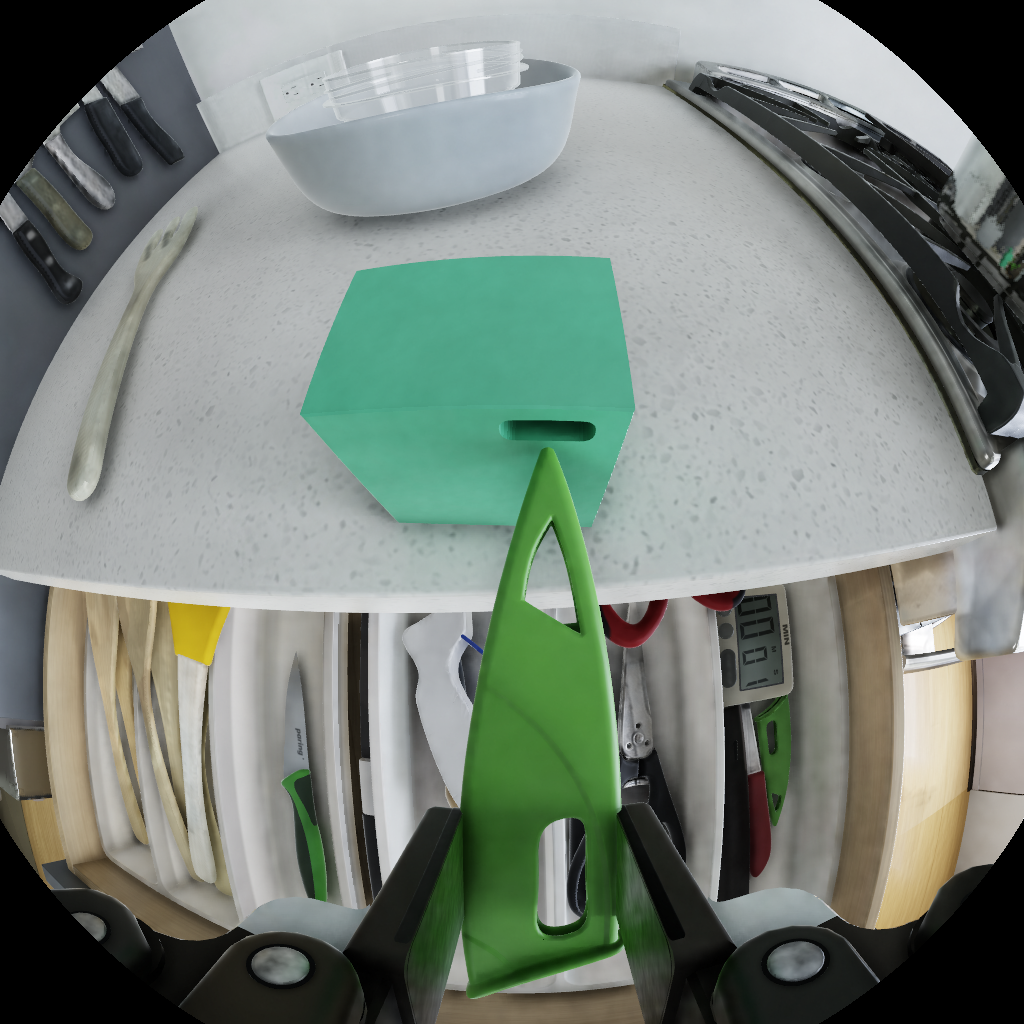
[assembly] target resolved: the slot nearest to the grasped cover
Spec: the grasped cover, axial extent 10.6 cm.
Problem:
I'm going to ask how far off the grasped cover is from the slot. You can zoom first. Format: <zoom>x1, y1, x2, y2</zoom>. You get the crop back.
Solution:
<zoom>370, 360, 780, 770</zoom>
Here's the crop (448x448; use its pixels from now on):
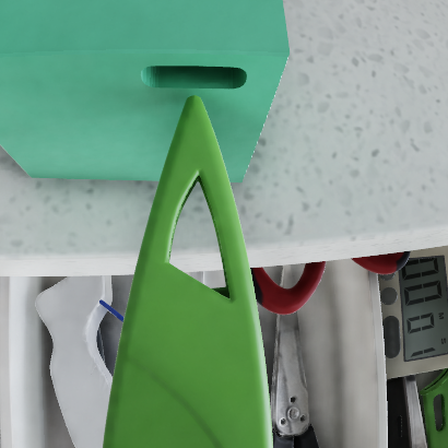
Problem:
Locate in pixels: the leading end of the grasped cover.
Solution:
(194, 100)
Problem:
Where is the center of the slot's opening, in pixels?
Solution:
(193, 77)
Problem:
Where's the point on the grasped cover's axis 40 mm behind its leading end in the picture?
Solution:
(185, 368)
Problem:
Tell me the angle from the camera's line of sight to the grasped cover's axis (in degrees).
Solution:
64.6 degrees
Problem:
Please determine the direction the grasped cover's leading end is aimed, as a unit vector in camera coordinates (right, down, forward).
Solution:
[0.05, -0.96, 0.29]
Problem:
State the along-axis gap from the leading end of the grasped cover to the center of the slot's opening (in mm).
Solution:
1.3 mm
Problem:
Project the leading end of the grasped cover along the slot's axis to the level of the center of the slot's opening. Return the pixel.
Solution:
(194, 93)
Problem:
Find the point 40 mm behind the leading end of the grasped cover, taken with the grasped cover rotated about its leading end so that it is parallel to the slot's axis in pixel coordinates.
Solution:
(187, 370)
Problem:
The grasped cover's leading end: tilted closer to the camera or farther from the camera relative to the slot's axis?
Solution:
Closer
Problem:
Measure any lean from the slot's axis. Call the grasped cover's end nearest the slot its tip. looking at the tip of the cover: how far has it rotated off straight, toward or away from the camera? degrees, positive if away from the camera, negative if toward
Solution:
-3.2°
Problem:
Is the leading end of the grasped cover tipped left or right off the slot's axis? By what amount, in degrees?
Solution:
Right, 0.4 degrees
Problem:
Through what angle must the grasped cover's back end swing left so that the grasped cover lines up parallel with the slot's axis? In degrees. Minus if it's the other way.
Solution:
-0.4
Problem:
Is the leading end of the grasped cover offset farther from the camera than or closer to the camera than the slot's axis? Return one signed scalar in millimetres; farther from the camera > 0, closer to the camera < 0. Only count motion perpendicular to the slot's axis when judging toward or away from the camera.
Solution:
5.0
